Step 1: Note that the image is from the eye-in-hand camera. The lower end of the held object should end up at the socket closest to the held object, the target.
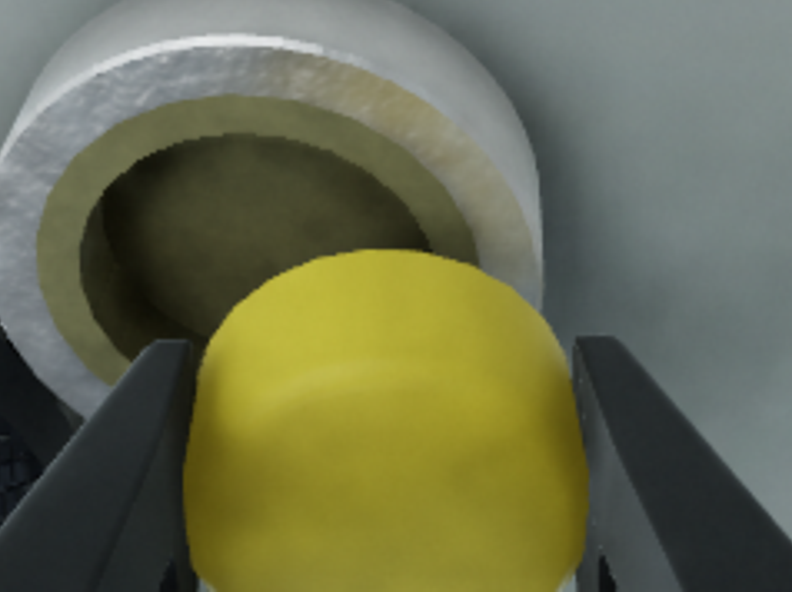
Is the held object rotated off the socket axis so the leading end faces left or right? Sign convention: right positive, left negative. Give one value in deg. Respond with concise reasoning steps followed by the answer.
Leading end at (384, 407)
10 mm back along its center line: (385, 505)
If it were straight, that would be at (375, 513)
The difference has a component of 8.7 px right
At about 14.25 px/mm, that's 8.7 / 14.25 = 0.6 mm
Its back end leans asin(0.6 / 10) = 3° that way, so its leading end points left
Final answer: -3
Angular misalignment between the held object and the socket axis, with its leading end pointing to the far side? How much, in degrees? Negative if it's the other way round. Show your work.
Leading end at (384, 407)
10 mm back along its center line: (385, 505)
If it were straight, that would be at (375, 513)
The difference has a component of 9.2 px to the near side
At about 9.96 px/mm, that's 9.2 / 9.96 = 0.9 mm
Its back end leans asin(0.9 / 10) = 5° that way, so its leading end points to the far side
Final answer: 5
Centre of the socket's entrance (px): (257, 282)
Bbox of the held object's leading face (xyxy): [195, 249, 574, 550]
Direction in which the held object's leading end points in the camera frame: [0.00, -0.39, 0.92]
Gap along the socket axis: 11.4 mm
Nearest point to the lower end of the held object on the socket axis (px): (236, 382)
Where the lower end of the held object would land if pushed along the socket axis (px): (392, 306)
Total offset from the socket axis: 11.4 mm
